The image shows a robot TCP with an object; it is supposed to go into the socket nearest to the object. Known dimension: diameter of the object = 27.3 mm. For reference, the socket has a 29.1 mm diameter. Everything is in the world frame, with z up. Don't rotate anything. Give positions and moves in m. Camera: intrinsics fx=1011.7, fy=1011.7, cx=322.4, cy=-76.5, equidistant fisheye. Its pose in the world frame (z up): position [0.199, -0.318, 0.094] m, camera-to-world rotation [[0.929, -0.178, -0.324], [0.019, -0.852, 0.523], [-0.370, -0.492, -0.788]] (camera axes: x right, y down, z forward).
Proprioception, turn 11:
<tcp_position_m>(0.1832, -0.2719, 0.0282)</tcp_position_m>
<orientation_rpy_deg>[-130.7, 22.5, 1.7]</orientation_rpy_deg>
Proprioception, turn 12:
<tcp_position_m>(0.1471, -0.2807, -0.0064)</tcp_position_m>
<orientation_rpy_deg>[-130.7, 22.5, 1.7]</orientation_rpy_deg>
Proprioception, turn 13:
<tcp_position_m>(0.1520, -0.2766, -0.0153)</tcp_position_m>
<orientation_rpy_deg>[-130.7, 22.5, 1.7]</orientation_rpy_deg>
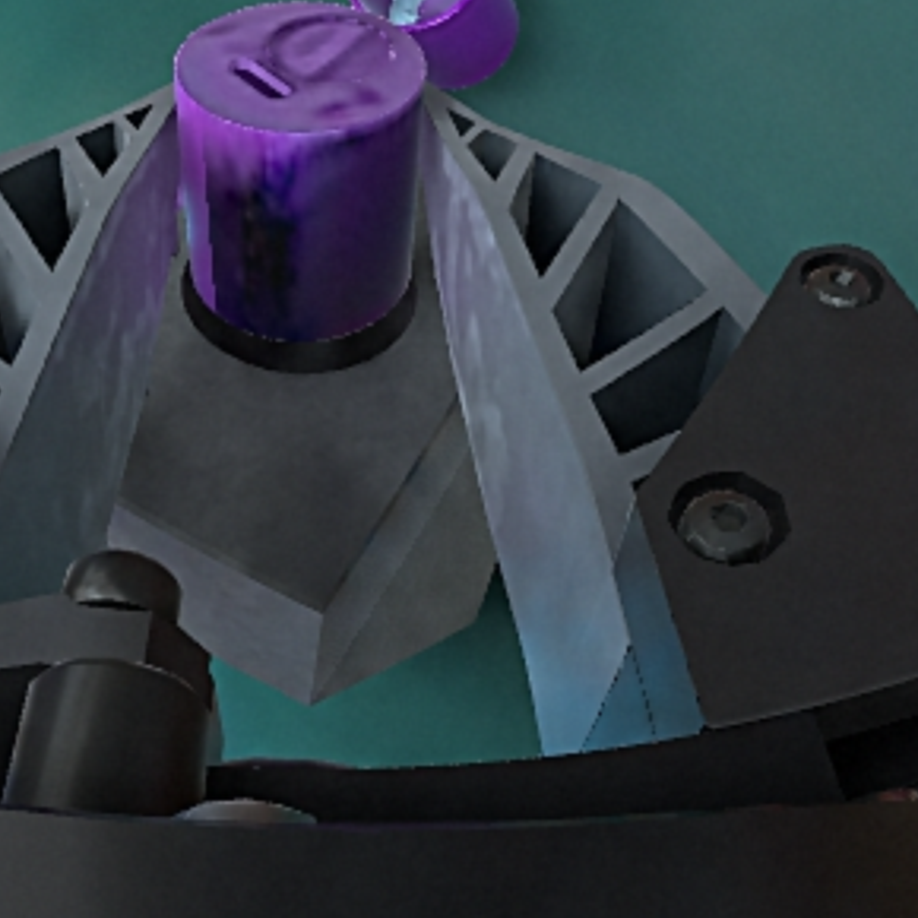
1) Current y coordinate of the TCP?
-0.2766
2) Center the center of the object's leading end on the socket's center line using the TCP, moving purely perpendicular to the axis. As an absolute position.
(0.1524, -0.2786, -0.0140)
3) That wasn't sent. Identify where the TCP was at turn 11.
(0.1832, -0.2719, 0.0282)
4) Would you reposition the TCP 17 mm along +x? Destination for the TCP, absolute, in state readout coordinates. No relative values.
(0.1690, -0.2766, -0.0153)
